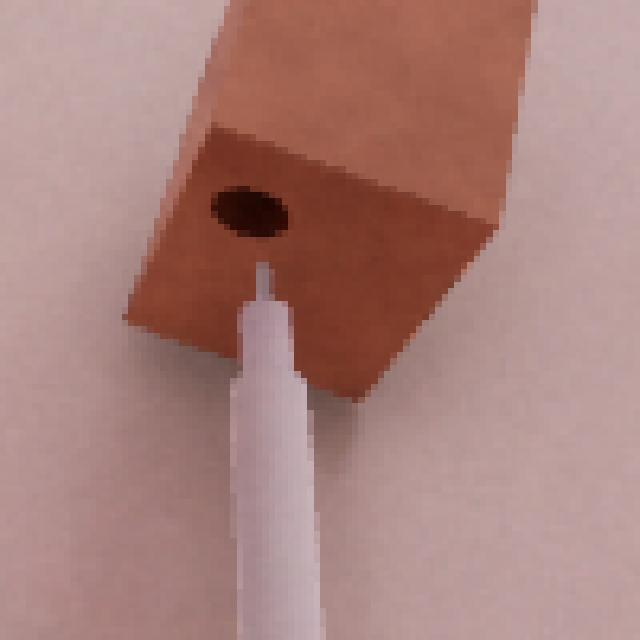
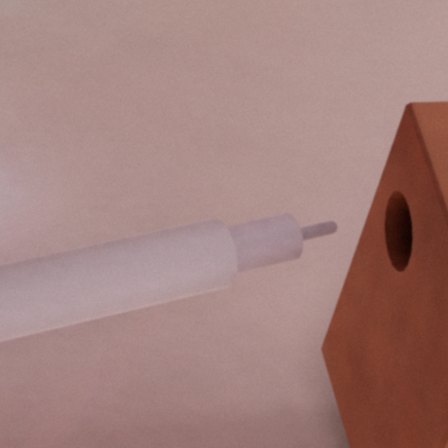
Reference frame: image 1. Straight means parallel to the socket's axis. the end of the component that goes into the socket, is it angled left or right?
left
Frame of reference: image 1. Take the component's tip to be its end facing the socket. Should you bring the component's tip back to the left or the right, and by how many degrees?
The right, 15°
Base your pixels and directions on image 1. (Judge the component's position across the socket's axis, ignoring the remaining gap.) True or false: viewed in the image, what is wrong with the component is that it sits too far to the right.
True
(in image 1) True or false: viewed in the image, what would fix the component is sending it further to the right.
False
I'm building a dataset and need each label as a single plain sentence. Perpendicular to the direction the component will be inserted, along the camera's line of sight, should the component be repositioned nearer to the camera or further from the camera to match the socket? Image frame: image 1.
It should be repositioned further from the camera.
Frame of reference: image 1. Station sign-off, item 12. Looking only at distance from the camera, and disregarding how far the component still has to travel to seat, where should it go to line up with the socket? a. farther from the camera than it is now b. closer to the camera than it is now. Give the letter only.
a
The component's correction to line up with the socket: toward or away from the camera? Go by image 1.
Away
